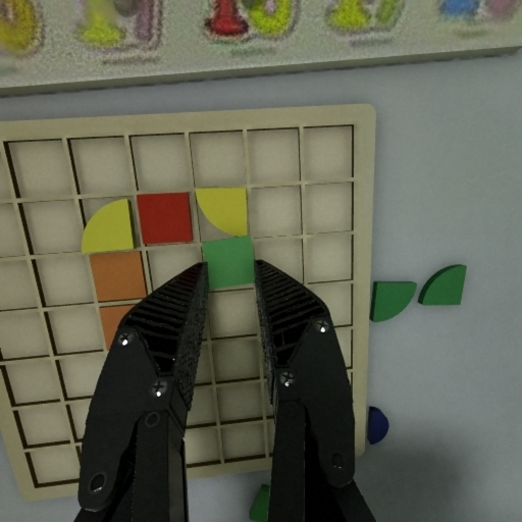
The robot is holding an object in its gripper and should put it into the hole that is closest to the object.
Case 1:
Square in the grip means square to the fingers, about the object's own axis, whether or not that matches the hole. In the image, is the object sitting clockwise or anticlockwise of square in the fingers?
anticlockwise
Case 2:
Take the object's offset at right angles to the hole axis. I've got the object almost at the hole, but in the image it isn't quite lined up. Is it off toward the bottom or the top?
top
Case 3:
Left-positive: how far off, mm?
-1.6 mm
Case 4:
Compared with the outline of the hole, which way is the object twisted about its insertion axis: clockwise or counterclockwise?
It's twisted counterclockwise.
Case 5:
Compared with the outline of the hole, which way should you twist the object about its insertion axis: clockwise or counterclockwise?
Twist it clockwise.
